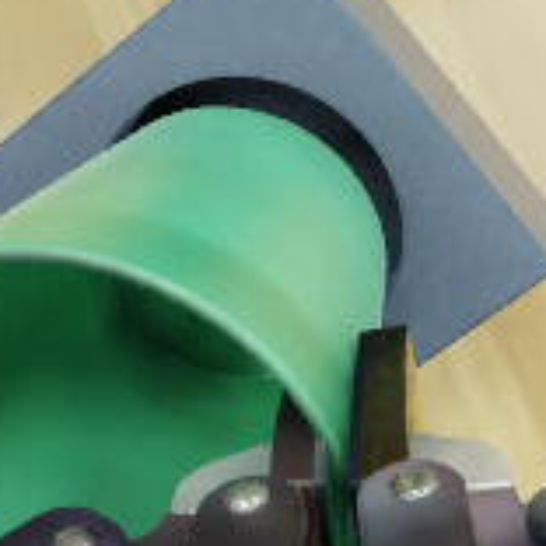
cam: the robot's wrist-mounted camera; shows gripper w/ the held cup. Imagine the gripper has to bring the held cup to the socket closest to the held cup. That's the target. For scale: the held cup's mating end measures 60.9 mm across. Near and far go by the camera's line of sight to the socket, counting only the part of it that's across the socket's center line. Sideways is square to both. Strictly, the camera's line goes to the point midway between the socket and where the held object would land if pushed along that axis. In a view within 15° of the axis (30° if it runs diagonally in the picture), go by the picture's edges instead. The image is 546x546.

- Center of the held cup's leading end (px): [235, 249]
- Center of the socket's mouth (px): [242, 233]
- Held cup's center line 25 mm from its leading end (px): [198, 308]
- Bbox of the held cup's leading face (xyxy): [92, 105, 386, 380]
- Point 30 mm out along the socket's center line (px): [208, 289]
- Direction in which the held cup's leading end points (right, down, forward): [0.17, -0.20, 0.96]
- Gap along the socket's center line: 7.8 mm
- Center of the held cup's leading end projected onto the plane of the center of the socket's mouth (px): [243, 235]
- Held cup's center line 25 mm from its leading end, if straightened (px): [205, 298]
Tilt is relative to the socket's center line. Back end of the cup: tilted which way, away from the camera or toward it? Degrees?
Away from the camera, 5°
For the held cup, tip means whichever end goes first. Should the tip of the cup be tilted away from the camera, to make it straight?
Yes
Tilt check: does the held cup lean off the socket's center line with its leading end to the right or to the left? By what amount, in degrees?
0°
